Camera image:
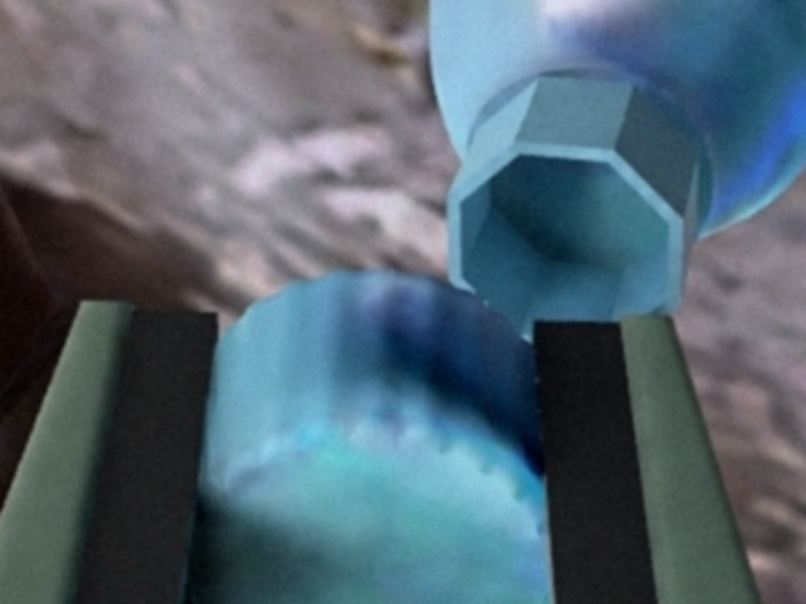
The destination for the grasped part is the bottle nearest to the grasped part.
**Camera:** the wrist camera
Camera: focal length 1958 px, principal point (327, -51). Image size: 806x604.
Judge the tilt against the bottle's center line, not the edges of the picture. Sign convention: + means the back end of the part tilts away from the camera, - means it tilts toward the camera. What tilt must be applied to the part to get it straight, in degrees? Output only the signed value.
-3
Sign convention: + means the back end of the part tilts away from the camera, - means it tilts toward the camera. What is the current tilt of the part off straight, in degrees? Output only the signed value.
+3
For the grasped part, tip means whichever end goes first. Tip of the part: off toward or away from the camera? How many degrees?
Toward, 3°
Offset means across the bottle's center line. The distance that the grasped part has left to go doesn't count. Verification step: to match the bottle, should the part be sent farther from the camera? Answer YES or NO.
YES
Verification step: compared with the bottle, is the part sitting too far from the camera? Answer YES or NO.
NO
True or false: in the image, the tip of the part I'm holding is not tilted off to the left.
False
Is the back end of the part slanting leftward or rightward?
It slants rightward.
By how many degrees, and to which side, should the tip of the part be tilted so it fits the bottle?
14° to the right
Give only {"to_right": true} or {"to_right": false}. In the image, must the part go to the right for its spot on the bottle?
{"to_right": true}
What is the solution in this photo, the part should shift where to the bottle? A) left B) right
B
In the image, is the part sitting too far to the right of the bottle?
No
